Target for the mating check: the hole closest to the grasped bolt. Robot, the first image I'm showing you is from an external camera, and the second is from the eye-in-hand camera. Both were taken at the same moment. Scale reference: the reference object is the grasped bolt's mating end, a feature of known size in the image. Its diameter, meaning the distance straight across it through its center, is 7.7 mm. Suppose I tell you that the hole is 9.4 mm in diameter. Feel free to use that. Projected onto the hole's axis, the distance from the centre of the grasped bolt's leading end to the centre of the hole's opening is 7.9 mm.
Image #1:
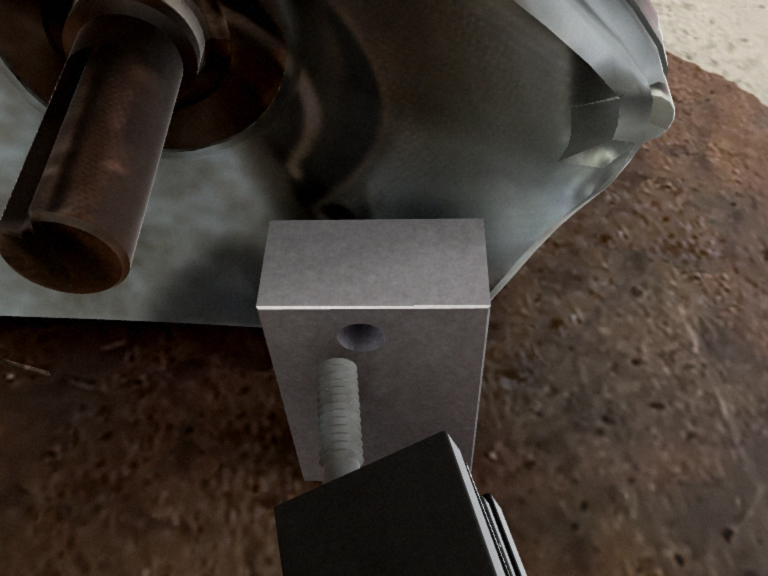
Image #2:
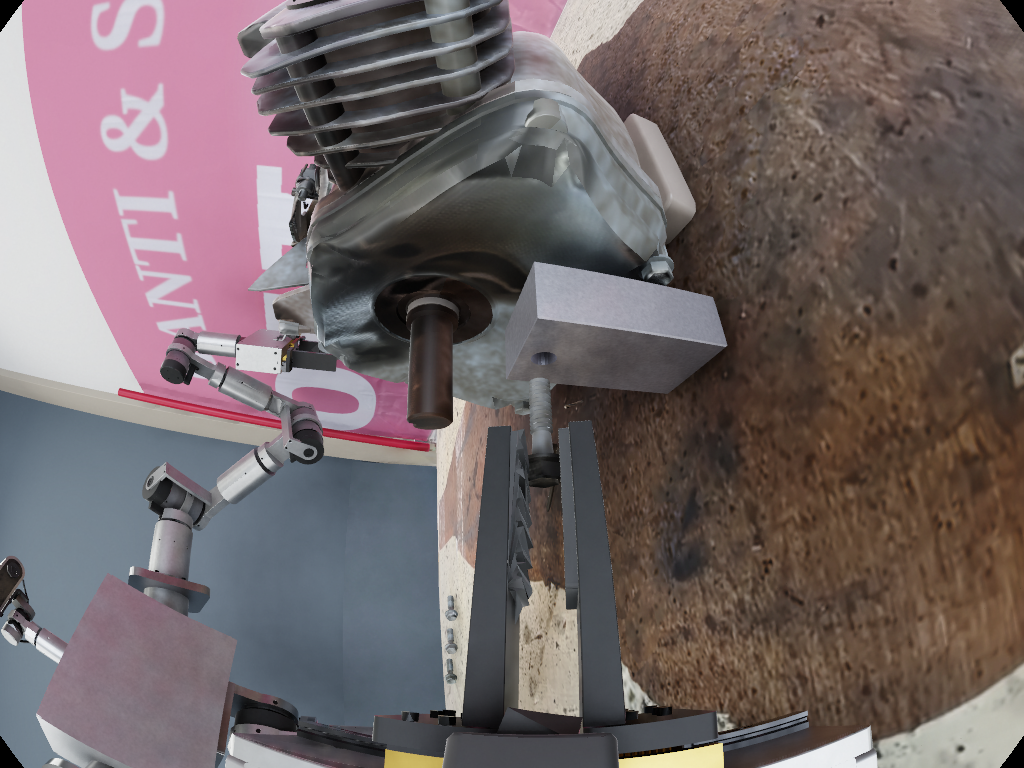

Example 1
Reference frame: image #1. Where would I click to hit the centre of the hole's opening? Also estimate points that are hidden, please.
(361, 338)

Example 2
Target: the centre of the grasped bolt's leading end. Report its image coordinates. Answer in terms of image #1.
(336, 370)

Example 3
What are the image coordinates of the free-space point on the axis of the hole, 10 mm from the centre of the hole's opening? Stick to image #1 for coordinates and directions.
(359, 381)

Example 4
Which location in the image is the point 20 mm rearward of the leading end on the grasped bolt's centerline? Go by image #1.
(341, 465)

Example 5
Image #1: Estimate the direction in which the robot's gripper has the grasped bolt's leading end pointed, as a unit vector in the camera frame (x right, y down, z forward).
[-0.08, -0.75, 0.66]

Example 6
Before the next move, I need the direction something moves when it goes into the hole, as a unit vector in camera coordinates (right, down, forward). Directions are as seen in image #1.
[0.02, -0.78, 0.63]

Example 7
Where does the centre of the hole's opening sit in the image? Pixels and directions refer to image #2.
(543, 358)

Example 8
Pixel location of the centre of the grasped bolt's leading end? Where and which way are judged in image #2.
(539, 383)

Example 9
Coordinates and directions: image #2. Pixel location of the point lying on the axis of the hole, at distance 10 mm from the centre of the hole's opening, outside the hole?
(545, 383)

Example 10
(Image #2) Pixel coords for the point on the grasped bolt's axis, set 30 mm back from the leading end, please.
(542, 462)

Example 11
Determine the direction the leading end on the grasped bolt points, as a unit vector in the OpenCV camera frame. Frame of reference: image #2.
[-0.01, -0.85, 0.53]

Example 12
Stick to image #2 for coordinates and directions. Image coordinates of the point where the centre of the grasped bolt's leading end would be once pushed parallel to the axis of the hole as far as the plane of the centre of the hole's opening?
(538, 364)

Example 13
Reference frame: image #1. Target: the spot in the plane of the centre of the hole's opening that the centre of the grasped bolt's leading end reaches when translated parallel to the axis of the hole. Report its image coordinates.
(339, 335)

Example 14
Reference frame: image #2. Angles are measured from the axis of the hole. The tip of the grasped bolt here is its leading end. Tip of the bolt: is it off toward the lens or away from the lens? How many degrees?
Away from the lens, 6°

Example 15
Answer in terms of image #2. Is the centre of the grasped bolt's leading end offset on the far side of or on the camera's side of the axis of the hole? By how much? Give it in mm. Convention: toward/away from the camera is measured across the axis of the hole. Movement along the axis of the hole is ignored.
far side, 3.9 mm

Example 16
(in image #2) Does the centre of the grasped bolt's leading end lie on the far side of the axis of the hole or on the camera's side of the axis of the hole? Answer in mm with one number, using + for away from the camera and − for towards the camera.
3.9

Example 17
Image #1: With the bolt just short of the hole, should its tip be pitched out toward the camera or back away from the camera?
Out toward the camera

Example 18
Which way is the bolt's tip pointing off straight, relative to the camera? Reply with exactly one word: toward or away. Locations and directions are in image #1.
away

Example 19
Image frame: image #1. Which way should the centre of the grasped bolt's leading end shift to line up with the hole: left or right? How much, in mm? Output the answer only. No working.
right, 4.4 mm

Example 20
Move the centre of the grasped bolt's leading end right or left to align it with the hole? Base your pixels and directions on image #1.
right
